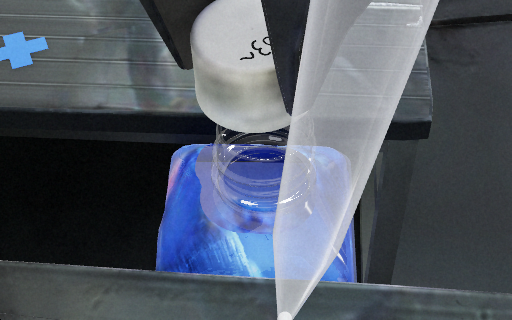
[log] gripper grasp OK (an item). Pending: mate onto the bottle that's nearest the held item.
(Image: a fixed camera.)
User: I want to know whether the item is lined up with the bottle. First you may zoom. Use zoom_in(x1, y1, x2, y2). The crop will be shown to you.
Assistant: zoom_in(130, 10, 370, 250)
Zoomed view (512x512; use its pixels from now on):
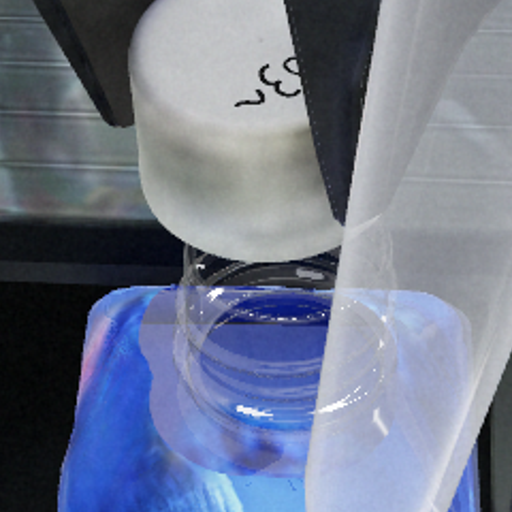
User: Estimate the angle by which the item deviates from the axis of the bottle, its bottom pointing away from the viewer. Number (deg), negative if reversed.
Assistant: 4
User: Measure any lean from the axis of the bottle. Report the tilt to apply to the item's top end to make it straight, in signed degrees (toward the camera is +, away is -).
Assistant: -4°
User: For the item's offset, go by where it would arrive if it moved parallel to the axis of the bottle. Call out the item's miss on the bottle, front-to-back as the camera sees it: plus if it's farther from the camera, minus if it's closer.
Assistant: +1.4 mm
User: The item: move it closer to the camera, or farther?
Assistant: Closer
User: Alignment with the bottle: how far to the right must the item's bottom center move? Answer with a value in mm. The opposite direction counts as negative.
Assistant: 2.6
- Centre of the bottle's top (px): (288, 246)
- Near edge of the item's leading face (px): (272, 263)
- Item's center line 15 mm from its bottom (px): (265, 94)
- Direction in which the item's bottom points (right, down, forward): [0.06, 0.63, 0.78]
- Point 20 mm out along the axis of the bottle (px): (287, 154)
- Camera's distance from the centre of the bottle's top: 27.3 cm
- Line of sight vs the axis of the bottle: 45 degrees
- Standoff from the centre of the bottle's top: 16.6 mm
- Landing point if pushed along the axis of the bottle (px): (272, 241)
